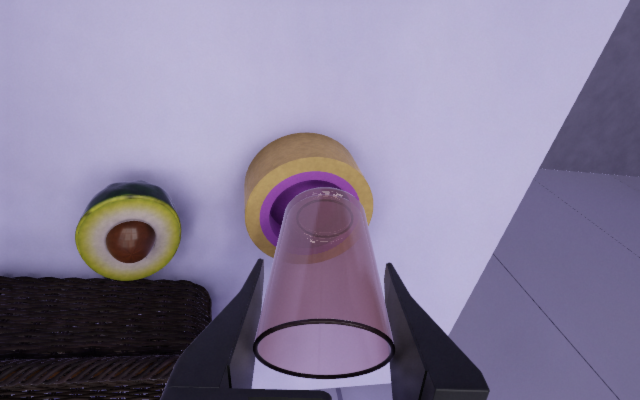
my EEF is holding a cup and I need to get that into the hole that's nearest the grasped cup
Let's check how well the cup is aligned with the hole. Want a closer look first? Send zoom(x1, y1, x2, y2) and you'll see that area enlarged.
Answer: zoom(180, 40, 540, 400)
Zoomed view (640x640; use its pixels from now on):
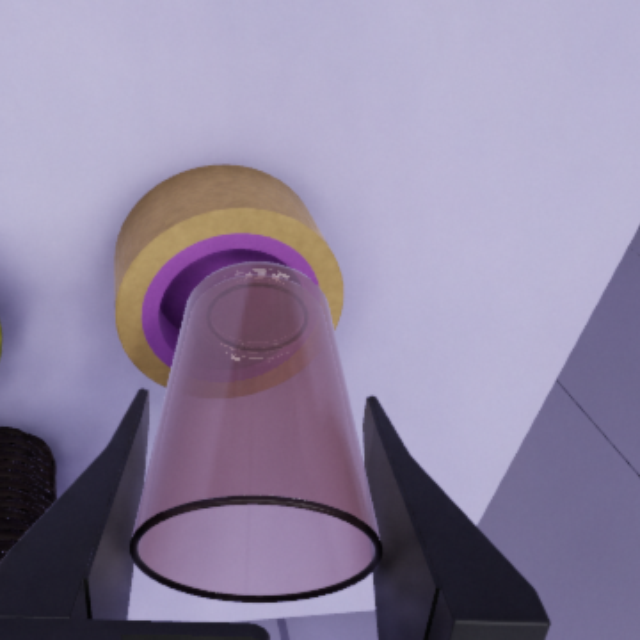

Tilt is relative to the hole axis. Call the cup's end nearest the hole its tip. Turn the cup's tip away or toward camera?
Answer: away

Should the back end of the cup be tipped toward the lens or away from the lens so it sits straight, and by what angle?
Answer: Toward the lens, 9.5°

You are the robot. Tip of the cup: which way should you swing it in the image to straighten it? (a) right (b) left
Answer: b

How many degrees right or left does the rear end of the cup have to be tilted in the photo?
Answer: 13.6° right.

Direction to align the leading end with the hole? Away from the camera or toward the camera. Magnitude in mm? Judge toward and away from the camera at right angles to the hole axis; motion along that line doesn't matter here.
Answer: Away, 4.7 mm

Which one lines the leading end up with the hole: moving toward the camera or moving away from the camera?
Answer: Away
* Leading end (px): (257,307)
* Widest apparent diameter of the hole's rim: 148 px
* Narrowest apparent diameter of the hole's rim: 118 px
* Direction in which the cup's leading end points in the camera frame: [0.02, -0.71, 0.70]
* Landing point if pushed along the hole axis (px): (254,296)
